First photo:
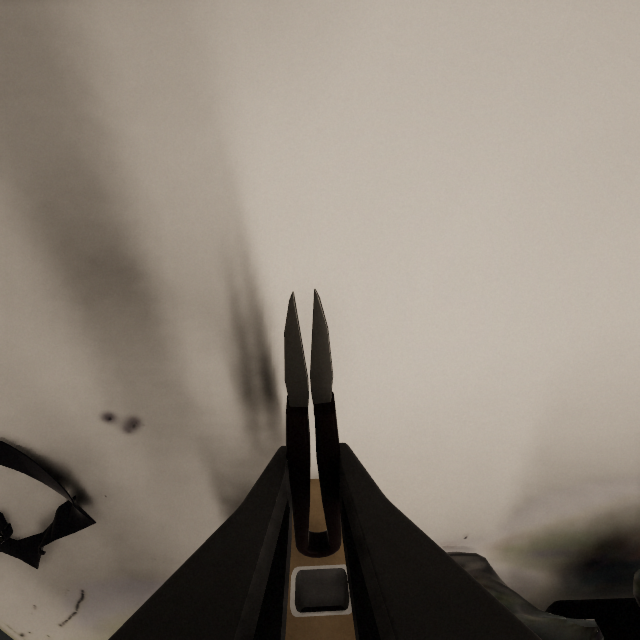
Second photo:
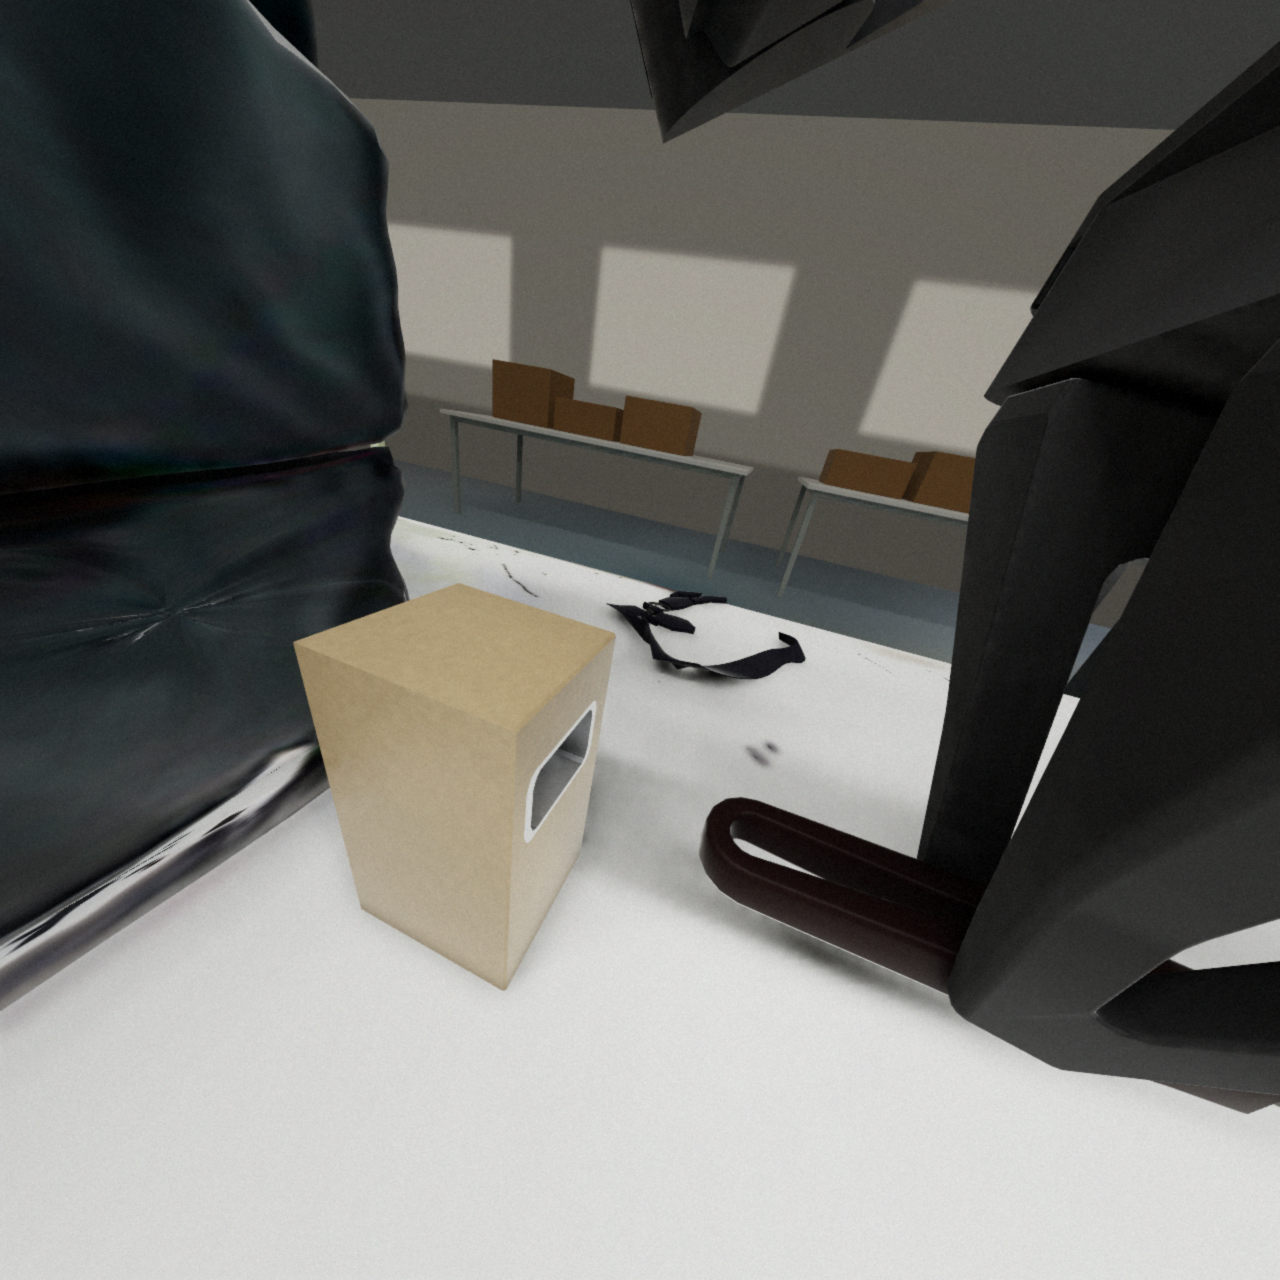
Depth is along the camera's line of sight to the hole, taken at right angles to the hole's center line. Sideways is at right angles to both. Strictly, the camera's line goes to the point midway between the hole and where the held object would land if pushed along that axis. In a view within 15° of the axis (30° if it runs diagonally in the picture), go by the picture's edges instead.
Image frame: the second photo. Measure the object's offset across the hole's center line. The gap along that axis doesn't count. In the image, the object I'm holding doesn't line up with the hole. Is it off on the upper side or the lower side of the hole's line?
lower

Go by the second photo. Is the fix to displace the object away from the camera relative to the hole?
No
